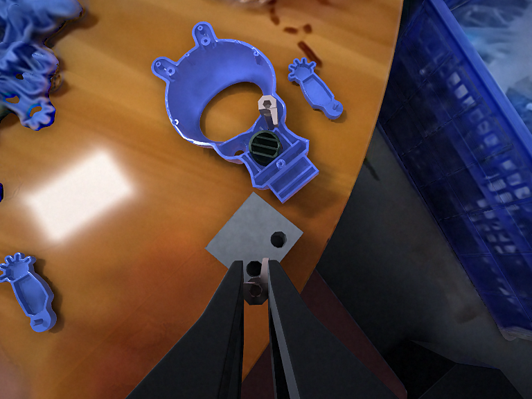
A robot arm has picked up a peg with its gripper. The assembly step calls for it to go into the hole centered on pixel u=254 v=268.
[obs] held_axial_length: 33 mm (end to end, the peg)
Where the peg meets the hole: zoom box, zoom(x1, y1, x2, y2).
zoom(220, 230, 320, 330)
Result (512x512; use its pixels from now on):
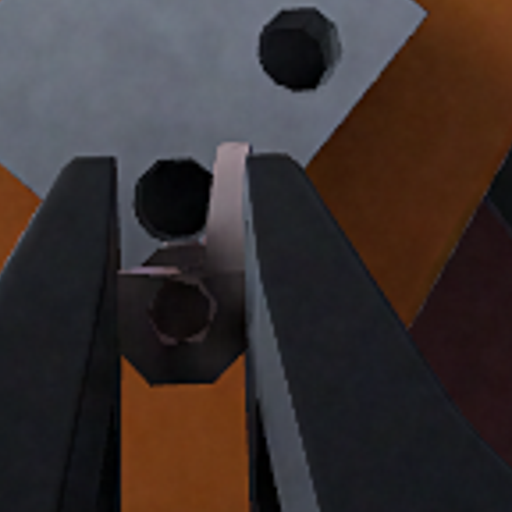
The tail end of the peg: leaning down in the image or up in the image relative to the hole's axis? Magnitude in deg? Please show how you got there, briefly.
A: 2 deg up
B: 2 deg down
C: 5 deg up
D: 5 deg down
Leading end at [182, 278]
30 mm back along its center line: [182, 292]
If it were straight, that would be at [178, 304]
The difference has a component of 12.5 px up in the image
At about 15.89 px/mm, that's 12.5 / 15.89 = 0.8 mm
Its tail end leans asin(0.8 / 30) = 2° that way, so its leading end points down in the image
Answer: A
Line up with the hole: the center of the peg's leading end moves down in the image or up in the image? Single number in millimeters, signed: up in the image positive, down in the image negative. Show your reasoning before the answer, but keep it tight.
Leading end at [182, 278], hole at [176, 199]
Gap along the axis ≈ 5.3 mm
Pushed straight in, it lands at [182, 275]
Its miss has a component of 75.6 px down in the image
Scale that way ≈ 11.91 px/mm
Offset = 75.6 / 11.91 = 6.3 mm
Answer: +6.3
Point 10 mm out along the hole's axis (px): [175, 201]
